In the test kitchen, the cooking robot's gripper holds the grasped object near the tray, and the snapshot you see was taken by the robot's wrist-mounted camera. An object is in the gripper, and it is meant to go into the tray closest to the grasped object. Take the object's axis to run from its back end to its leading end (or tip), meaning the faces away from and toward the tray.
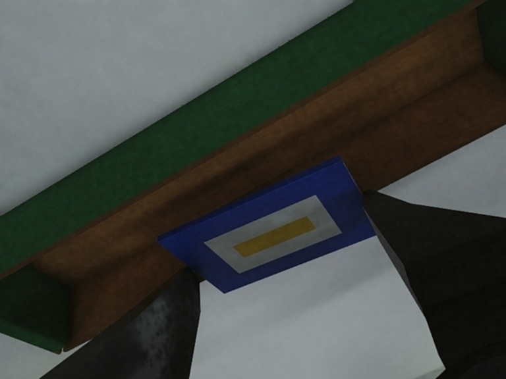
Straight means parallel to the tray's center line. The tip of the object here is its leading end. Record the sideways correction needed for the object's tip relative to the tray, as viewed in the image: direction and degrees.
Left, 7°

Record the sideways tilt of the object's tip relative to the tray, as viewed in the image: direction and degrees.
Right, 7°

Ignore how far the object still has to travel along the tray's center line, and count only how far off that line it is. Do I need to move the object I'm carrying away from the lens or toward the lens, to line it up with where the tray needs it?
I need to move it toward the lens.

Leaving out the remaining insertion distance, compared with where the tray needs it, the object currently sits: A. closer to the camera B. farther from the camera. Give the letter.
B

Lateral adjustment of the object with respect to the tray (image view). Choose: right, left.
Left
